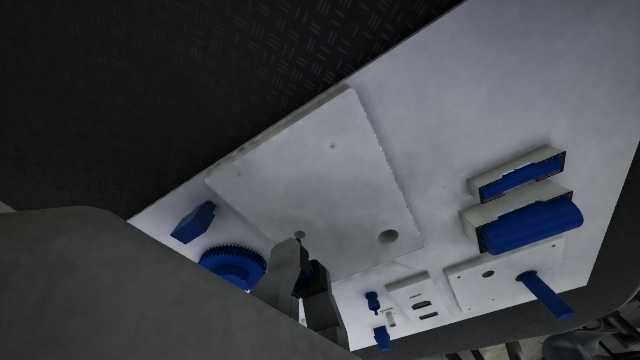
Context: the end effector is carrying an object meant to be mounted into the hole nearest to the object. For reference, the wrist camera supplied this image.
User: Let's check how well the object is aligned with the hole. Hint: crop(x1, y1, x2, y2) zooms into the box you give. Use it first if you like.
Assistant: crop(240, 170, 340, 270)
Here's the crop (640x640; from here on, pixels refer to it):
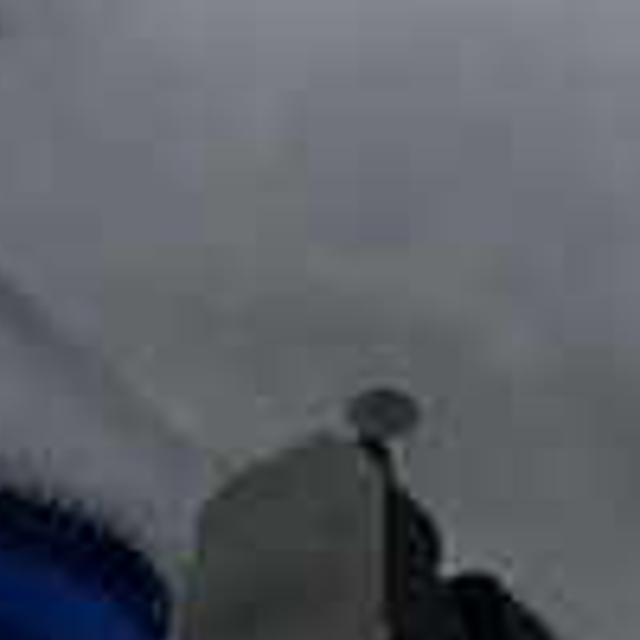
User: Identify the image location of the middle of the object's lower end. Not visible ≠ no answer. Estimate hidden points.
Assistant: (352, 465)
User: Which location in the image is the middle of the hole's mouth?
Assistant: (380, 415)
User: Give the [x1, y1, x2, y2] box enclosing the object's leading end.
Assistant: [316, 436, 388, 493]
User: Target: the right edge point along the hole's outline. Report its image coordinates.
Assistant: (417, 416)
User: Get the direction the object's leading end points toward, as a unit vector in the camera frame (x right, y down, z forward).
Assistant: [-0.27, -0.42, 0.86]
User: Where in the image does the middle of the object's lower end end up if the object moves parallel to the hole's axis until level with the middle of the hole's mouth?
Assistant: (357, 382)
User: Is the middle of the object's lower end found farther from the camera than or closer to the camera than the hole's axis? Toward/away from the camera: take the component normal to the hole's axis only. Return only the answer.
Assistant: closer
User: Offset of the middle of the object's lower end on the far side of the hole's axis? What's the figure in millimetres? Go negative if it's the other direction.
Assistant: -5.7
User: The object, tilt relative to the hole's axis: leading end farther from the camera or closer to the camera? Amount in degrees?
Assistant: Unclear from this view: probably between 16° closer and 13° farther. I'd look again from closer, or from another side.
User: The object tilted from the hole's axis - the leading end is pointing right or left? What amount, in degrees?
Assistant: Unclear from this view: somewhere between 16° left and 13° right. I'd look again from closer, or from another side.
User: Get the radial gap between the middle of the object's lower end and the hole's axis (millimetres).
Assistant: 6.4 mm
